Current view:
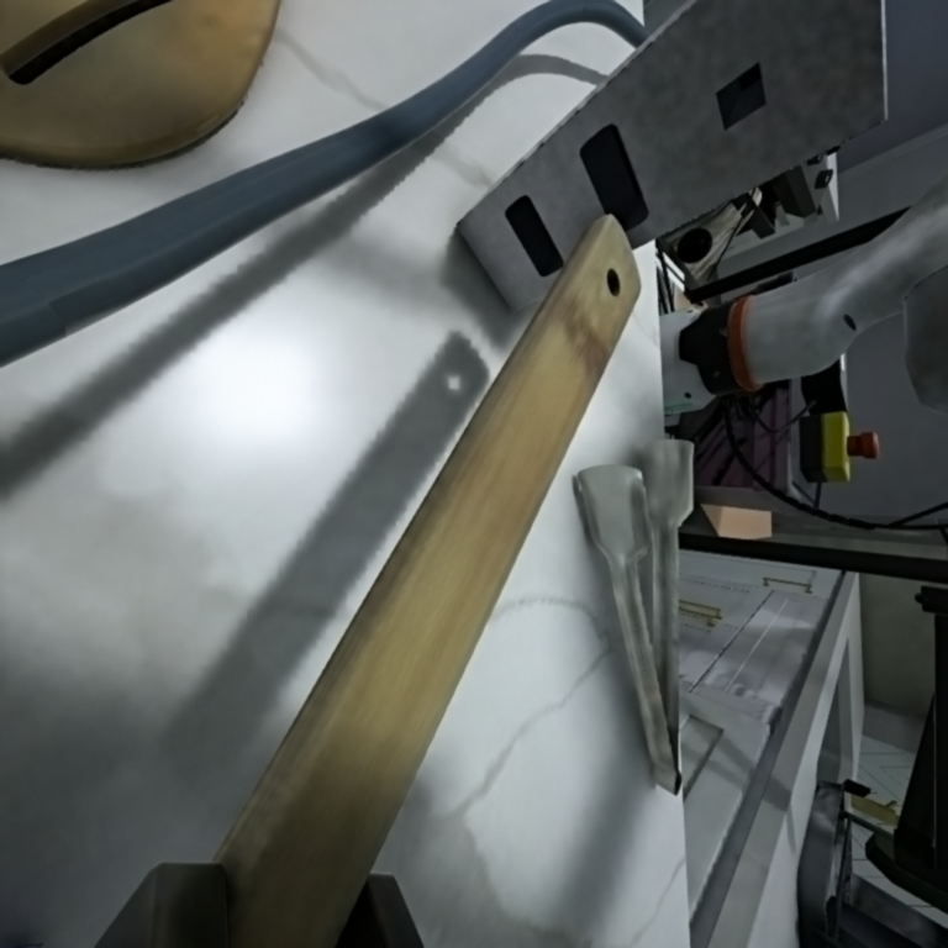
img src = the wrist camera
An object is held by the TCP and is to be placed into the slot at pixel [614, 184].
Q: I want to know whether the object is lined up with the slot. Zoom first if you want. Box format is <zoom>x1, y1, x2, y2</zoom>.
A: <zoom>300, 0, 810, 510</zoom>
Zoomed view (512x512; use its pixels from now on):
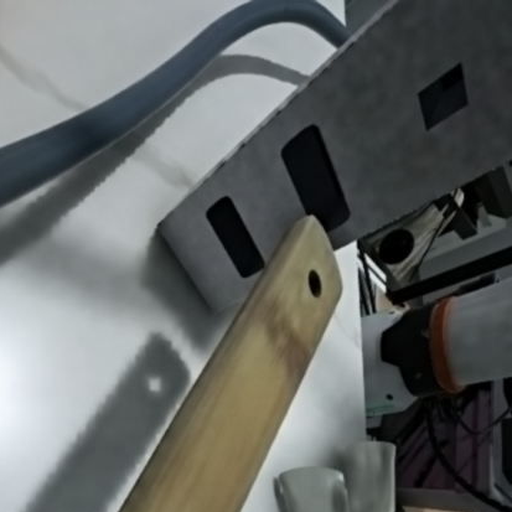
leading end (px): [319, 252]
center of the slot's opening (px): [316, 185]
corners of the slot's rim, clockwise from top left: [278, 150], [315, 119], [352, 218], [317, 238]
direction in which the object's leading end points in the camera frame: [0.45, -0.79, 0.41]
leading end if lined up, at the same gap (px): [296, 215]
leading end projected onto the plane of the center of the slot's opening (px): [336, 221]
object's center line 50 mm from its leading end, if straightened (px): [260, 360]

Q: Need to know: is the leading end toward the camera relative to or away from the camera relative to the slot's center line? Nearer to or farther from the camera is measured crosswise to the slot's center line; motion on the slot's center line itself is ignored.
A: away

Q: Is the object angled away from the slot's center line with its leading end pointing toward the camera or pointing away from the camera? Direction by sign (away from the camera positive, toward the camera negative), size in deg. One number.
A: 0

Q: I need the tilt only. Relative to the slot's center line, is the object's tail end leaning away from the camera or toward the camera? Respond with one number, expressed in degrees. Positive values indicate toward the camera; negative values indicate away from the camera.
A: 0

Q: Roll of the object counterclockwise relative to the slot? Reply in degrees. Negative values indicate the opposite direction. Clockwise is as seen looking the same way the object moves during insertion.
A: -2
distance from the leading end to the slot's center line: 13 mm
